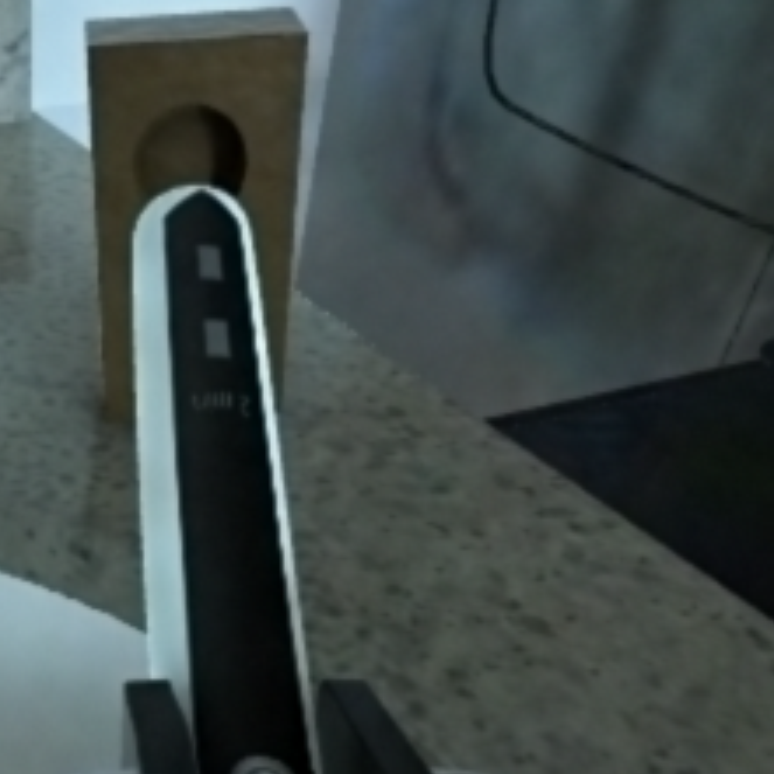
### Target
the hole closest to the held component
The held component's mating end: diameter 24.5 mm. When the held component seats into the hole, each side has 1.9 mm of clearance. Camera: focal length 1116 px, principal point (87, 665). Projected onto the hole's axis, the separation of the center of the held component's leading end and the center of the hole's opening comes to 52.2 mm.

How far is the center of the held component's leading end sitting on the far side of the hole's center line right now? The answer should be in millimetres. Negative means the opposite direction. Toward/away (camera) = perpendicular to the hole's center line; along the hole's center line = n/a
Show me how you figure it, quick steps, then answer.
Leading end at (190, 230), hole at (189, 167)
Gap along the axis ≈ 52.2 mm
Pushed straight in, it lands at (168, 147)
Its miss has a component of 26.2 px toward the camera
Scale that way ≈ 4.3 px/mm
Offset = 26.2 / 4.3 = 6.1 mm
Final answer: -6.1

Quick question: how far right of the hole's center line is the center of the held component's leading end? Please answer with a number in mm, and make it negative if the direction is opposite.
-3.4

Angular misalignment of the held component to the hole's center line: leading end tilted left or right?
Right

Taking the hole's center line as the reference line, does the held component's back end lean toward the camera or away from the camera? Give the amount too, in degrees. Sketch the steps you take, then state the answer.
If it were straight, the held component would be seen about 22° from end-on
It's seen about 42° from end-on
Its back end leans 42 - 22 = 20° away from the camera, so its leading end points toward the camera
Final answer: Away, 20°
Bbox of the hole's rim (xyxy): [131, 103, 247, 227]
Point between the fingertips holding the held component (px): (237, 735)
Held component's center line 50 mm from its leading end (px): (208, 424)
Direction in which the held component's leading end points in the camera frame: [-0.03, -0.89, 0.46]
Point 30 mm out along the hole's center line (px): (202, 213)
